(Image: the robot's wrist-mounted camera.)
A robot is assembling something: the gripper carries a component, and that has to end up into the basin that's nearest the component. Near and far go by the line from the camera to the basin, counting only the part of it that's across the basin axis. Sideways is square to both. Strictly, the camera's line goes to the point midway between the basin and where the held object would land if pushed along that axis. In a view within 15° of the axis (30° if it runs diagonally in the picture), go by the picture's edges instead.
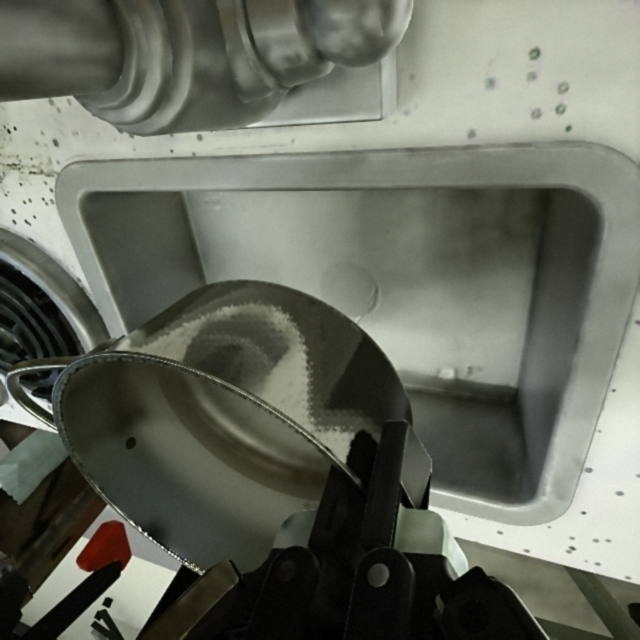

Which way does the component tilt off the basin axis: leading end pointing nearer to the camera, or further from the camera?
Nearer
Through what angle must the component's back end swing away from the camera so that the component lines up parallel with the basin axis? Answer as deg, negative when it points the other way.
-3
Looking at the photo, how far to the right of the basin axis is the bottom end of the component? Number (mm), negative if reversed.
1
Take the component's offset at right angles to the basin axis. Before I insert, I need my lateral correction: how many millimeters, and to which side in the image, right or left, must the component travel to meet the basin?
1 mm, left
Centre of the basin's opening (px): [304, 353]
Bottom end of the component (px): [286, 386]
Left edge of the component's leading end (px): [188, 323]
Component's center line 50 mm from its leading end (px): [227, 478]
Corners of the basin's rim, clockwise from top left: [68, 190], [616, 186], [535, 514], [164, 428]
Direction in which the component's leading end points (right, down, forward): [0.37, -0.55, 0.75]
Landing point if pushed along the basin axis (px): [306, 355]
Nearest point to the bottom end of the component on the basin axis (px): [283, 384]
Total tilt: 3°
